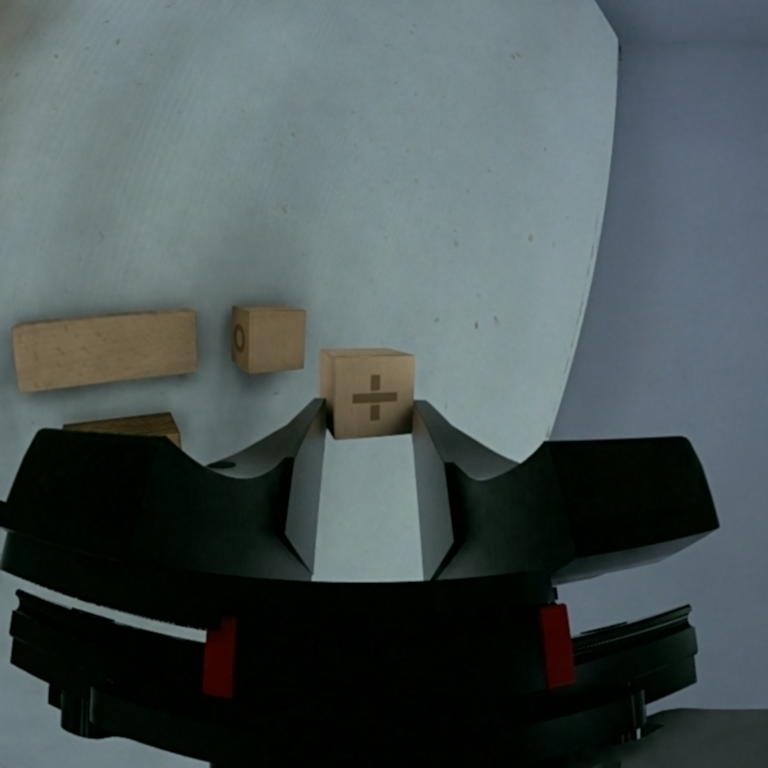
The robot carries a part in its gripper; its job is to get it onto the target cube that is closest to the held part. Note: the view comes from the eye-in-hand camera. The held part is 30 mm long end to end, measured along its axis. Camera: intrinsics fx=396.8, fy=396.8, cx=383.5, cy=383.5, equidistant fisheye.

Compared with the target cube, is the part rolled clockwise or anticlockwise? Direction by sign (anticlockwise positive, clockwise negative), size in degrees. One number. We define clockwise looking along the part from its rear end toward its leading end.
1

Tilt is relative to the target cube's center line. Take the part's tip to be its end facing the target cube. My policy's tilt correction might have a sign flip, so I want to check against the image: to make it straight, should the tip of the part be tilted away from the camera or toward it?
The tip should be tilted toward the camera.

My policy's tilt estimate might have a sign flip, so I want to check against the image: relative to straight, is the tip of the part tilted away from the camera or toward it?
The tip is tilted away from the camera.

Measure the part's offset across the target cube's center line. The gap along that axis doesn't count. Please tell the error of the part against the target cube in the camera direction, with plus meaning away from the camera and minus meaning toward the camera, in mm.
+20 mm

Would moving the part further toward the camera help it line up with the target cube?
Yes
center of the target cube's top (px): (278, 341)
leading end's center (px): (354, 383)
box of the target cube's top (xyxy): [248, 309, 307, 375]
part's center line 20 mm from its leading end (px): (367, 392)
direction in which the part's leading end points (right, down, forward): [-0.32, -0.17, 0.93]
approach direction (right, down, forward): [-0.61, -0.26, 0.75]
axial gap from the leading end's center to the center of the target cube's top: 42 mm
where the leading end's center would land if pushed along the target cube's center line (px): (308, 362)
